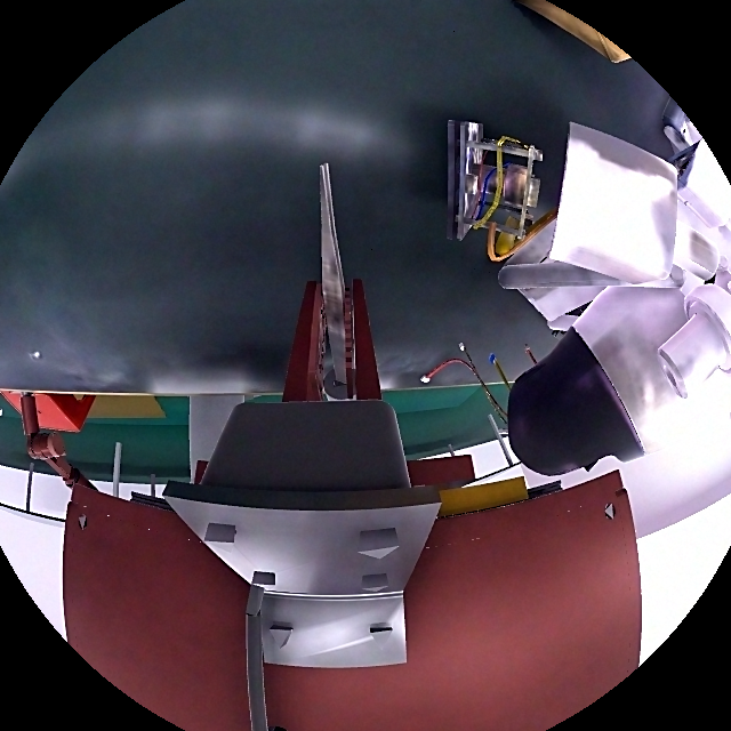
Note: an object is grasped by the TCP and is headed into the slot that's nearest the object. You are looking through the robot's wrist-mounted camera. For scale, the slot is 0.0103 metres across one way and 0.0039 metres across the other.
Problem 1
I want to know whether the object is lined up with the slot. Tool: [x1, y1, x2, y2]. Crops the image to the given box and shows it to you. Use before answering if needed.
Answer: [290, 290, 410, 410]
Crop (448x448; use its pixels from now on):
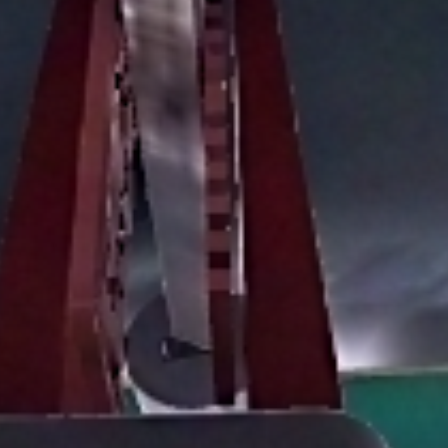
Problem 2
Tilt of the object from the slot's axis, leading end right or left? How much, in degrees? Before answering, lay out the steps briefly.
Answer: Leading end at x=197, y=340
50 mm back along its center line: x=180, y=149
If it were straight, that would be at x=149, y=136
The difference has a component of 26.6 px right
At about 8.19 px/mm, that's 26.6 / 8.19 = 3.2 mm
Its tail end leans asin(3.2 / 50) = 4° that way, so its leading end points left
Answer: left, 4 degrees
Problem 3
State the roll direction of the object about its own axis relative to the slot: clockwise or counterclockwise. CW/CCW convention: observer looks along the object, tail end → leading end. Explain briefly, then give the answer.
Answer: Across its leading end, its midline runs from x=174, y=330 to x=221, y=349
Matched to the slot, that would run from x=172, y=344 to x=223, y=335
So it's rolled about 34° clockwise
Answer: clockwise
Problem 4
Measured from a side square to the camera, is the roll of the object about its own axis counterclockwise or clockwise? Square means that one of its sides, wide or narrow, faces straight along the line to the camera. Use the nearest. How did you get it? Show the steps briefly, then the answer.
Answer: Across its leading end, its midline runs from x=174, y=330 to x=221, y=349
Square to the camera, that would run from x=171, y=342 to x=223, y=337
So it's rolled about 30° clockwise
Answer: clockwise
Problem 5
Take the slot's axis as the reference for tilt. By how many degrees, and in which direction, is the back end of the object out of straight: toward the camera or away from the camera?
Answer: 3°, toward the camera
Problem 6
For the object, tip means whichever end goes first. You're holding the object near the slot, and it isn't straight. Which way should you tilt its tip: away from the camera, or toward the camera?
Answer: toward
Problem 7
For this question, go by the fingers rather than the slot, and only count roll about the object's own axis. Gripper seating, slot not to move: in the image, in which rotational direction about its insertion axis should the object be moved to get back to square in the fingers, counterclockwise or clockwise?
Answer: Counterclockwise
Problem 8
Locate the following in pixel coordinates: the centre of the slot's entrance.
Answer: x=195, y=344
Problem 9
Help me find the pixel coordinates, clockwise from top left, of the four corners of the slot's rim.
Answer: x=162, y=340, x=224, y=328, x=228, y=348, x=165, y=360
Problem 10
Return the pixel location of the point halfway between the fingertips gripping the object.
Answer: x=170, y=42
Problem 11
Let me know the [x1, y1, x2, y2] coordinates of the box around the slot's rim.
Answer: [162, 328, 228, 360]
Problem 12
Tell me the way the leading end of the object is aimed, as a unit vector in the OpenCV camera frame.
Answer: [-0.03, 0.51, 0.86]
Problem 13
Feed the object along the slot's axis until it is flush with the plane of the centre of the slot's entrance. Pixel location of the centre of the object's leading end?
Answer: x=198, y=344
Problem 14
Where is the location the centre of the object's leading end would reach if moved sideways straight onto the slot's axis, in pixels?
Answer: x=194, y=339
